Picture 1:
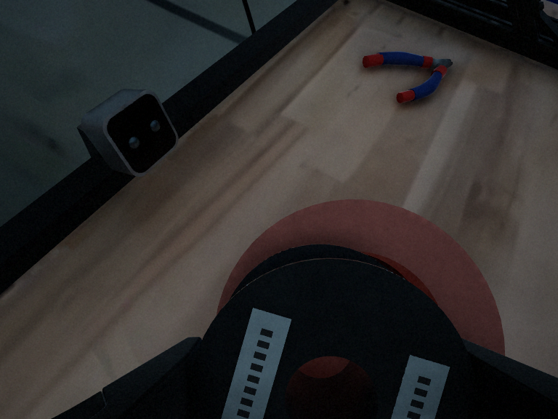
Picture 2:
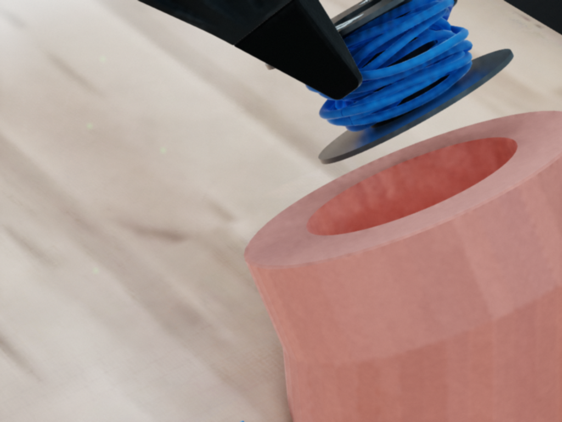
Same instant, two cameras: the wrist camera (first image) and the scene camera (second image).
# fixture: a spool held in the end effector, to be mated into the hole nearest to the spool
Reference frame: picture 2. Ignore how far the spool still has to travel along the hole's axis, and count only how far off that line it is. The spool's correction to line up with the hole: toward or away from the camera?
Toward
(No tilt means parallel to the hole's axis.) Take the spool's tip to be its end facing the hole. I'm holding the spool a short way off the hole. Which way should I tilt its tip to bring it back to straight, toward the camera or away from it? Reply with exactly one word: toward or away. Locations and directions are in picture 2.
away
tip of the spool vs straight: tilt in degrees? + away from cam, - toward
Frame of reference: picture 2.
-4°
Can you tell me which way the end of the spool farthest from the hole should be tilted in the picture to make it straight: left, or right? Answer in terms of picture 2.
Right
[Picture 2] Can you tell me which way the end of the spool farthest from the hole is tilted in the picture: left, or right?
Left
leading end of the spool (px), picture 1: (320, 345)
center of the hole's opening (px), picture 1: (356, 341)
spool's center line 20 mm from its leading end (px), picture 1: (325, 371)
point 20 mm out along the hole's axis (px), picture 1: (365, 355)
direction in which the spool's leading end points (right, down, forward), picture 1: [0.04, -0.01, 1.00]
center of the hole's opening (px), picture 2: (410, 185)
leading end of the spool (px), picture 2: (416, 108)
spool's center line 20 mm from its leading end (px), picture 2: (386, 54)
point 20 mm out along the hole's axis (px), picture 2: (387, 128)
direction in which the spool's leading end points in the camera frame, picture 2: [0.49, 0.86, 0.14]
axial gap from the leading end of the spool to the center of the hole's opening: 20.2 mm
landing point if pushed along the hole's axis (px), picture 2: (439, 164)
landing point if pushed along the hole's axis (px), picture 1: (317, 333)
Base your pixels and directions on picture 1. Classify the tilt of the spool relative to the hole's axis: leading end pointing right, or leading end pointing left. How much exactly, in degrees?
1 degree left
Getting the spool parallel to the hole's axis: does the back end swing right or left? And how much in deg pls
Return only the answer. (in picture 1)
1 degree left
